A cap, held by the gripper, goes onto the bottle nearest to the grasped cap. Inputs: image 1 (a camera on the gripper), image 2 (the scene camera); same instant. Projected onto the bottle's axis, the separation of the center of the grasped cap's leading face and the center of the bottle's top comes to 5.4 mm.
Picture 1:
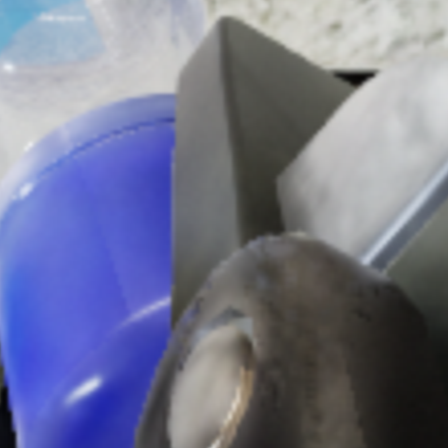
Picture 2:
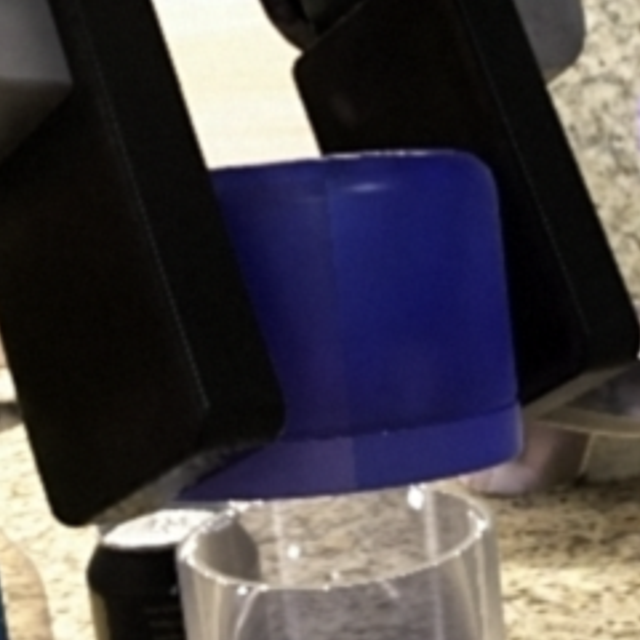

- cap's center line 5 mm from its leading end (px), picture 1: (154,257)
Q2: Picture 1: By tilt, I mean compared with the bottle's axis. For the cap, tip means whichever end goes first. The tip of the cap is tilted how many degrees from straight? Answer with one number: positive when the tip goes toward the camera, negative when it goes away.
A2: -10°
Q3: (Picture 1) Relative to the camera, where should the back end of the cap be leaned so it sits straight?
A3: Away from the camera
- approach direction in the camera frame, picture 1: [-0.32, -0.70, 0.64]
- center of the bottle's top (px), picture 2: (336,533)
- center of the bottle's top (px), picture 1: (125,177)
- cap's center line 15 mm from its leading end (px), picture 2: (307,276)
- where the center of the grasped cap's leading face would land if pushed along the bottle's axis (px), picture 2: (333,534)
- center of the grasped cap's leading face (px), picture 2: (326,469)
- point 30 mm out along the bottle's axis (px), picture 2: (293,152)
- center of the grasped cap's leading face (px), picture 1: (140,221)
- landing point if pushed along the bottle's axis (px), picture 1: (124,180)
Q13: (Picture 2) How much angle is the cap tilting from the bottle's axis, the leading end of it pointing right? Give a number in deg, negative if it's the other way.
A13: -1
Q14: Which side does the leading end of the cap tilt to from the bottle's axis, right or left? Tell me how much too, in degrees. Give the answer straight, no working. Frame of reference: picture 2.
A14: 1° left
